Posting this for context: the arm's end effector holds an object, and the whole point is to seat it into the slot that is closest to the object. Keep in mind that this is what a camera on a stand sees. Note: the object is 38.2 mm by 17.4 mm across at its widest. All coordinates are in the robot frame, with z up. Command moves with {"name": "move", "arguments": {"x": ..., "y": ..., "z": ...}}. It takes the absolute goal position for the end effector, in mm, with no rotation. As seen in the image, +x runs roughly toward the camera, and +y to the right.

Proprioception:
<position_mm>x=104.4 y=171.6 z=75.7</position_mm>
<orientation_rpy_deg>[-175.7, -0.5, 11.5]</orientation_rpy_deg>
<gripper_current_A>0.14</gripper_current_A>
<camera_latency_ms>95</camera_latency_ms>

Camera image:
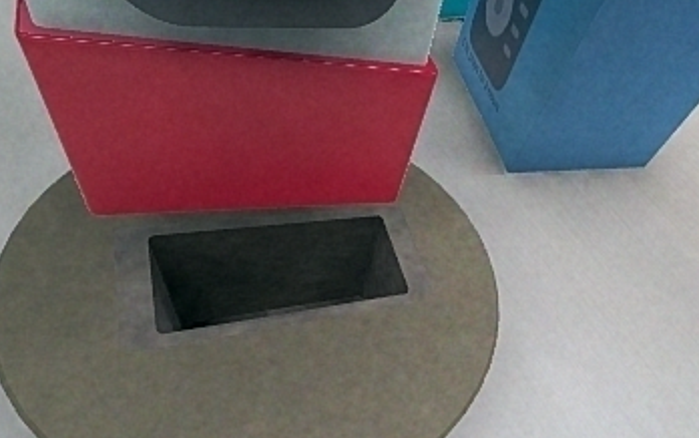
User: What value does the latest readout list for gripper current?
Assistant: 0.14 A
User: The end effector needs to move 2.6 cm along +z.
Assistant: {"name": "move", "arguments": {"x": 104.4, "y": 171.6, "z": 101.7}}
